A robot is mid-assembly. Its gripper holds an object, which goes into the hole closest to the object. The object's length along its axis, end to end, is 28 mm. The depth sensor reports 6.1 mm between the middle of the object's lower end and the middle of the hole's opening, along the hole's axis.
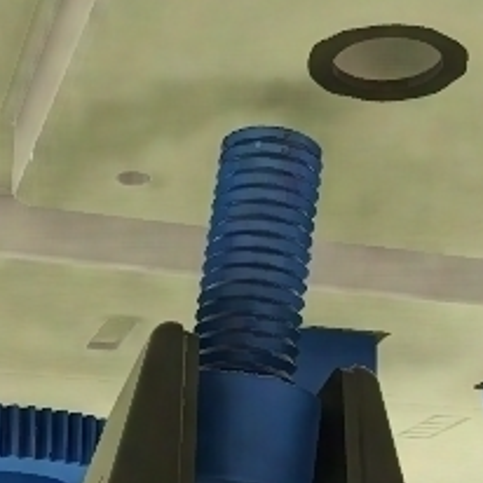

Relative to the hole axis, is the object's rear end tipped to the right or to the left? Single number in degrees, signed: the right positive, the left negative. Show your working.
Leading end at x=273, y=149
20 mm back along its center line: x=242, y=388
If it were straight, that would be at x=275, y=392
The difference has a component of 32.7 px to the left
At about 13.26 px/mm, that's 32.7 / 13.26 = 2.5 mm
Its rear end leans asin(2.5 / 20) = 7° that way, so its leading end points to the right
Answer: -7

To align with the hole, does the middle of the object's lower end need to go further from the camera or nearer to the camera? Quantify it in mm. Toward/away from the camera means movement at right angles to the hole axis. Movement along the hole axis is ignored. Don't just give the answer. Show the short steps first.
Leading end at x=273, y=149, hole at x=387, y=64
Gap along the axis ≈ 6.1 mm
Pushed straight in, it lands at x=272, y=80
Its miss has a component of 12.0 px further from the camera
Scale that way ≈ 5.88 px/mm
Offset = 12.0 / 5.88 = 2.0 mm
Answer: Nearer, 2.0 mm

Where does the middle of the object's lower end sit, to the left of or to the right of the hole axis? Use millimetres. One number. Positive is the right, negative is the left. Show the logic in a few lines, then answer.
Leading end at x=273, y=149, hole at x=387, y=64
Gap along the axis ≈ 6.1 mm
Pushed straight in, it lands at x=272, y=80
Its miss has a component of 115.5 px to the left
Scale that way ≈ 12.46 px/mm
Offset = 115.5 / 12.46 = 9.3 mm
Answer: -9.3

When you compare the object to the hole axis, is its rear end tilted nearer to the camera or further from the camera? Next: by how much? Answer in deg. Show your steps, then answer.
If it were straight, the object would be seen about 65° from end-on
It's seen about 64° from end-on
Its rear end leans 65 - 64 = 1° nearer to the camera, so its leading end points further from the camera
Answer: Nearer, 1°

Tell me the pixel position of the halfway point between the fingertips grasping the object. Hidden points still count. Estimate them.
x=249, y=390

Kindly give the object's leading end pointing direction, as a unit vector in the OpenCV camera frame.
[0.11, -0.94, 0.31]

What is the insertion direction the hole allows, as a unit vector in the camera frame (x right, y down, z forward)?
[-0.02, -0.96, 0.29]
